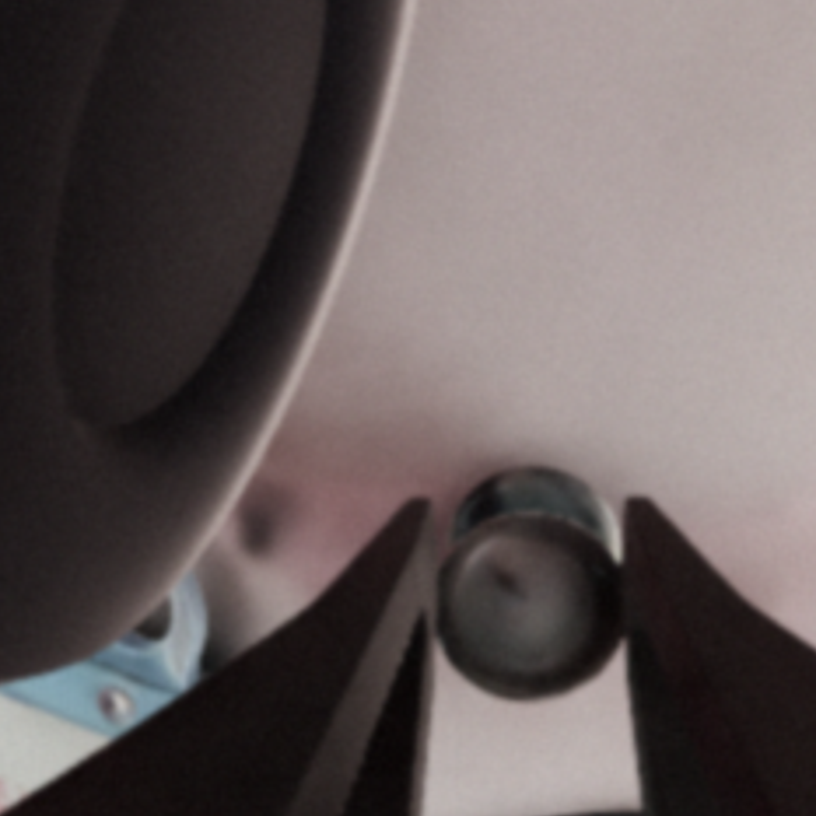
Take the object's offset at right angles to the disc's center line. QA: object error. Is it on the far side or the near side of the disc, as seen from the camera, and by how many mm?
Near side, 3.6 mm

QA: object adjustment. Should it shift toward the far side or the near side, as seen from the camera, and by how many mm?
Far side, 3.6 mm

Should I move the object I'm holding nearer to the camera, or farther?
I should move it farther.

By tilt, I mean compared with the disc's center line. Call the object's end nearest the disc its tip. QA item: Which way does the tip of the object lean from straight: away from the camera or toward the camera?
The tip leans 38° away from the camera.

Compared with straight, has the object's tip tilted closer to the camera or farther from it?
Farther from the camera.

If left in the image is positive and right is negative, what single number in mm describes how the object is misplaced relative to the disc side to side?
-0.9 mm
